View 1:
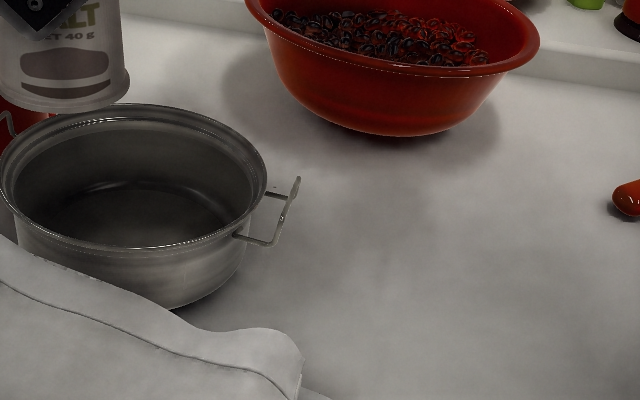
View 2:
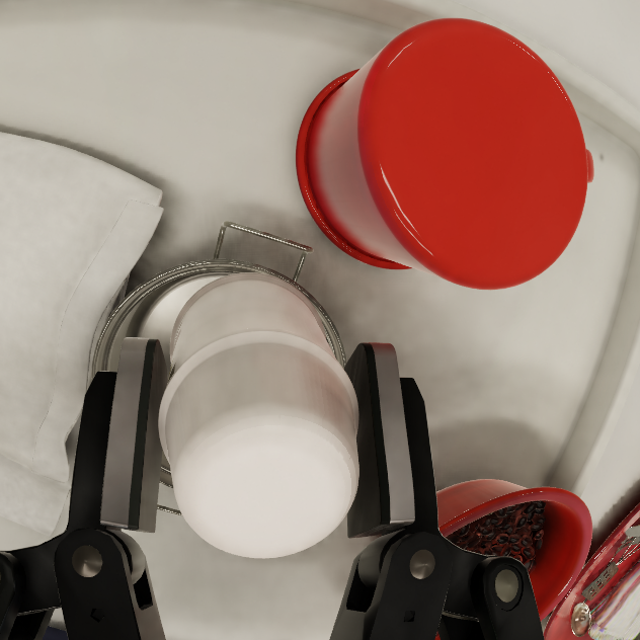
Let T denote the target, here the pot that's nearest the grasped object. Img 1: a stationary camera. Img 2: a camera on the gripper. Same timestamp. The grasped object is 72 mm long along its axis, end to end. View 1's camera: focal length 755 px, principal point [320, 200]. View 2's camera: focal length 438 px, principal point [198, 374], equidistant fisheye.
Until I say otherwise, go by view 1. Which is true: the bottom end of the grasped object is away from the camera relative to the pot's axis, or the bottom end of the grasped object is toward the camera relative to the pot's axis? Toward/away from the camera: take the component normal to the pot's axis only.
away
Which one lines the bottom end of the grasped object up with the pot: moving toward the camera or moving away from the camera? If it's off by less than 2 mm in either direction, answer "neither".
toward
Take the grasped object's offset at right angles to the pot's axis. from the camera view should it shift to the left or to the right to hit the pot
to the right
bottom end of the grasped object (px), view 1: [64, 83]
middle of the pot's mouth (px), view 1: [137, 166]
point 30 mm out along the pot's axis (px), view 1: [137, 95]
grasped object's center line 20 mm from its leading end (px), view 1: [60, 31]
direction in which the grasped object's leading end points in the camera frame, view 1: [-0.13, 0.81, 0.57]
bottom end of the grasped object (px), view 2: [248, 349]
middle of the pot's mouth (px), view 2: [219, 392]
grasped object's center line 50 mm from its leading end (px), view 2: [260, 432]
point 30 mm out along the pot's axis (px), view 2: [217, 431]
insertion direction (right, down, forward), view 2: [0.06, -0.37, 0.93]
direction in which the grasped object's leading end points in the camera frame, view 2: [0.06, -0.36, 0.93]
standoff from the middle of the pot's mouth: 28.0 mm
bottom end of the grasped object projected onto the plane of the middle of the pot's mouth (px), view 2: [244, 324]
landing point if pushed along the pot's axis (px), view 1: [68, 149]
